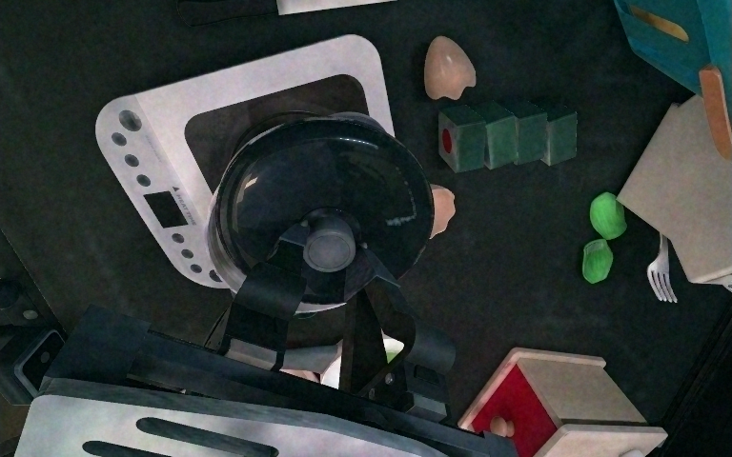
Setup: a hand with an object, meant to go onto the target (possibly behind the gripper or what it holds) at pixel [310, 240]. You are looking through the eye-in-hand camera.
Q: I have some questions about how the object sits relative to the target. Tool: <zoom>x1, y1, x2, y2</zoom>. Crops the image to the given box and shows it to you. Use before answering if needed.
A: <zoom>140, 0, 560, 420</zoom>
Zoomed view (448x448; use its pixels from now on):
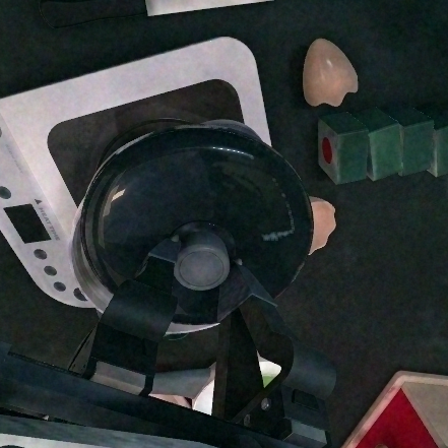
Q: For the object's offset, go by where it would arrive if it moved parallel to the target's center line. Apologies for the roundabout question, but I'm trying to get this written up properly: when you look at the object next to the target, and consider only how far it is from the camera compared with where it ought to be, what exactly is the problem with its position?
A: It's too close to the camera
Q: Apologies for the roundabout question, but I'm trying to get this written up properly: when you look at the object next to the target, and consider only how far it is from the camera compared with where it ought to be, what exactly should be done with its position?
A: Move it farther from the camera
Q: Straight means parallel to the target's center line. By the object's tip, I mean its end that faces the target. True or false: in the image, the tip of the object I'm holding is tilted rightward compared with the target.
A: True
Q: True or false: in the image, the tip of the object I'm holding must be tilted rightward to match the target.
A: False
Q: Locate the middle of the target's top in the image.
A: (181, 256)
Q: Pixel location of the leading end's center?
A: (199, 233)
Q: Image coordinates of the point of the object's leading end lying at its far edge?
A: (216, 315)
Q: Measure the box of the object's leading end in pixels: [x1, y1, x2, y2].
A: [83, 123, 310, 317]
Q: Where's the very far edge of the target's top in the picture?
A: (199, 331)
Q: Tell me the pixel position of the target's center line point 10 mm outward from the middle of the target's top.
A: (183, 266)
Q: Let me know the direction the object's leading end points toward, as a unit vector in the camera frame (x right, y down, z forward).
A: [-0.09, -0.56, 0.83]
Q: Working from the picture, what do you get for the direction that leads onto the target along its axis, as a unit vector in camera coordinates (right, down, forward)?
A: [-0.21, -0.54, 0.82]
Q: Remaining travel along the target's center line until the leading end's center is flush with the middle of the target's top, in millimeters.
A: 10 mm
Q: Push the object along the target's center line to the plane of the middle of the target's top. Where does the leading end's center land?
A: (197, 224)
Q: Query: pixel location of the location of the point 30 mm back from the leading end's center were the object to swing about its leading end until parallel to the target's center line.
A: (208, 268)
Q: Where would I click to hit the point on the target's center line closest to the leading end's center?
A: (183, 266)
